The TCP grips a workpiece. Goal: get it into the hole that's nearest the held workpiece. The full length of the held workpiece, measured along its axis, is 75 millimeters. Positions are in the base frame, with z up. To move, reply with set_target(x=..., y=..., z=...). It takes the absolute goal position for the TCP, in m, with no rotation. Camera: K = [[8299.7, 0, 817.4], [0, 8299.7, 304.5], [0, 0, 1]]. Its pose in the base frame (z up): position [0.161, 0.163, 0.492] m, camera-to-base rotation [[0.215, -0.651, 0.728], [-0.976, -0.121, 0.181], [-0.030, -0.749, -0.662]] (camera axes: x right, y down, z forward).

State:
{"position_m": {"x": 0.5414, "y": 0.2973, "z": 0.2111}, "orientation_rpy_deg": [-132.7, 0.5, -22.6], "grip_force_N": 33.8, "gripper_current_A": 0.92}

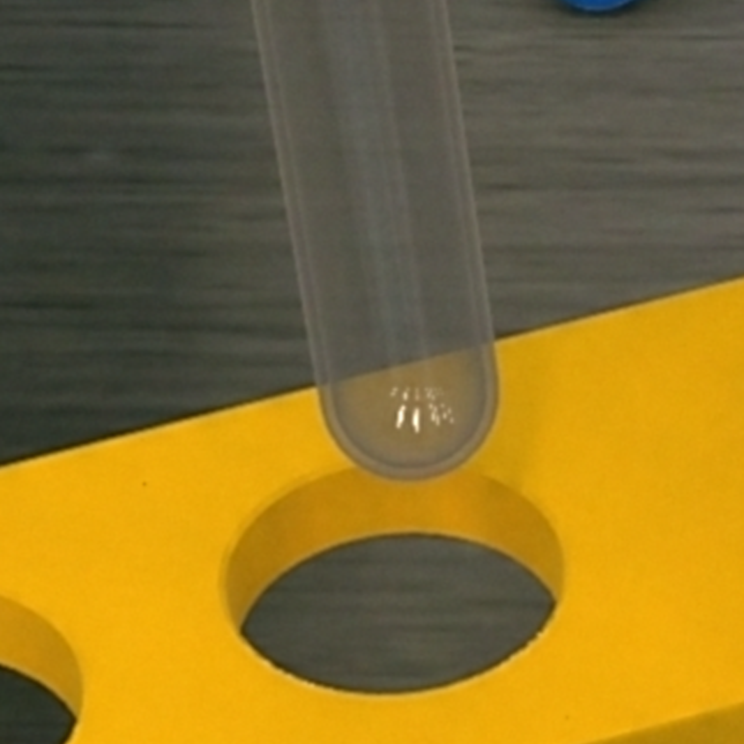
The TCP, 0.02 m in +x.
set_target(x=0.5614, y=0.2973, z=0.2111)
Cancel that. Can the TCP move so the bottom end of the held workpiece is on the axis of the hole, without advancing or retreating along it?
set_target(x=0.5358, y=0.2979, z=0.2111)
